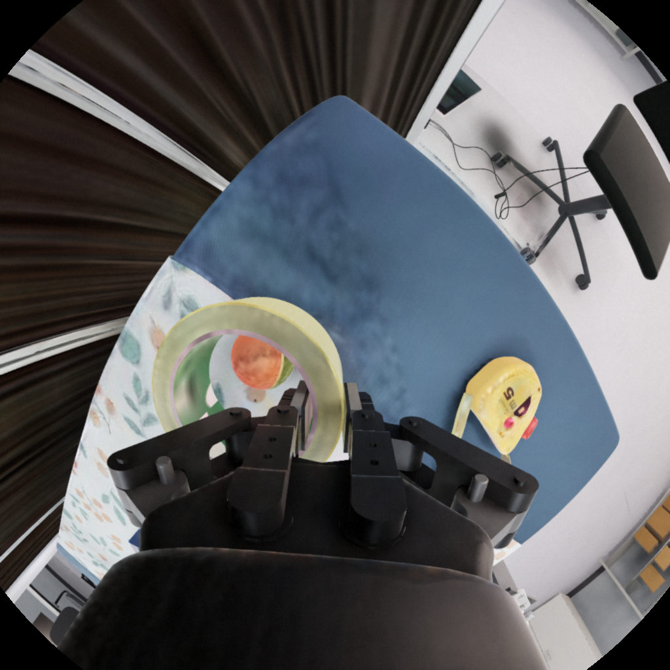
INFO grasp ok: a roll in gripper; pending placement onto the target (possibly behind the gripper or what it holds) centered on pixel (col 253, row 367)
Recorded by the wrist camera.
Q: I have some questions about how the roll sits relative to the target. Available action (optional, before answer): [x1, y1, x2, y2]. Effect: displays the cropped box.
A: [110, 260, 370, 520]
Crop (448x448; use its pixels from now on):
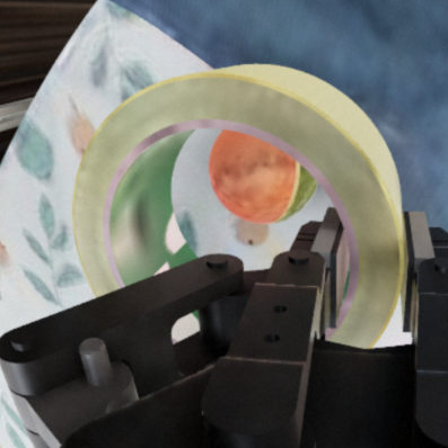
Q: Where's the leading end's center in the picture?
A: [261, 204]
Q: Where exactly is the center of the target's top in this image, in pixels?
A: [248, 184]
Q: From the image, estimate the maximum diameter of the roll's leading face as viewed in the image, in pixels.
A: 273 px
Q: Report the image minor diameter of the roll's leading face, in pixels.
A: 248 px
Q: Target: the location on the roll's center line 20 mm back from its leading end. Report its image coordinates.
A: [246, 223]
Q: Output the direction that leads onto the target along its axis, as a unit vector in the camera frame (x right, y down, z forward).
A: [0.02, -0.20, 0.98]
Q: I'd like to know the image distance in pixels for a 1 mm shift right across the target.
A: 2.4
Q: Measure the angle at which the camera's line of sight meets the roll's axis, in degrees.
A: 24°
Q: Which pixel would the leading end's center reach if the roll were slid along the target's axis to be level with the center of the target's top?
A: [268, 195]
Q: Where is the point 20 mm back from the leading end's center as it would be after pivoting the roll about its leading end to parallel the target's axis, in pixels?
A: [246, 224]
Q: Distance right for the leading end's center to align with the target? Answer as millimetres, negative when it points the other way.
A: -8
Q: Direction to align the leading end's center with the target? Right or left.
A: Left
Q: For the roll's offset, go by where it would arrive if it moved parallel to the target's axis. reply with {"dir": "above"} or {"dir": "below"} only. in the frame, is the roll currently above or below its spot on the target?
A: {"dir": "below"}
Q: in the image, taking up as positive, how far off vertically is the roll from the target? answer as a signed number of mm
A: -4 mm
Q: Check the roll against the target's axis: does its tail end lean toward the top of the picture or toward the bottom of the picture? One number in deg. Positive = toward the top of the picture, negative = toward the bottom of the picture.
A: 1
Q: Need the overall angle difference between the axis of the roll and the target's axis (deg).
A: 1°
